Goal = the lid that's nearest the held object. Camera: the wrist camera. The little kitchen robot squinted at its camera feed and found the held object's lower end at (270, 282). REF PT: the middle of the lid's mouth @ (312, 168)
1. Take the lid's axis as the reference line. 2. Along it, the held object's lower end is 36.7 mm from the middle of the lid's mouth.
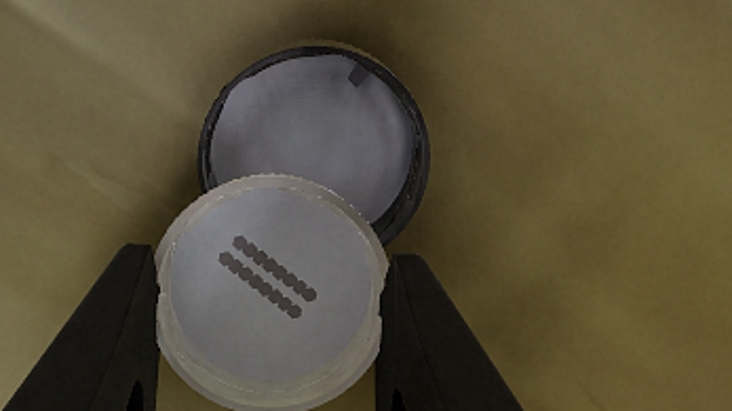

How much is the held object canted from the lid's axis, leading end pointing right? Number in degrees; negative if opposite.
-2

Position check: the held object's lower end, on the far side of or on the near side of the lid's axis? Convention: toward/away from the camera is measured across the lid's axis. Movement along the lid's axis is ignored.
far side

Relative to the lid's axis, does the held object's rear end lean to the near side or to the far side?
near side
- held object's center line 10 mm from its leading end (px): (269, 299)
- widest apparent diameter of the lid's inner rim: 222 px
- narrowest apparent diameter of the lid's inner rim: 213 px
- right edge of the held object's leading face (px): (379, 280)
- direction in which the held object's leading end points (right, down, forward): [0.02, -0.20, 0.98]
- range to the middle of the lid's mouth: 12.2 cm
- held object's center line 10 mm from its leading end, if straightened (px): (267, 317)
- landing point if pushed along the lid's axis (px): (275, 196)
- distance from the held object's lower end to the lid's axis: 8.8 mm
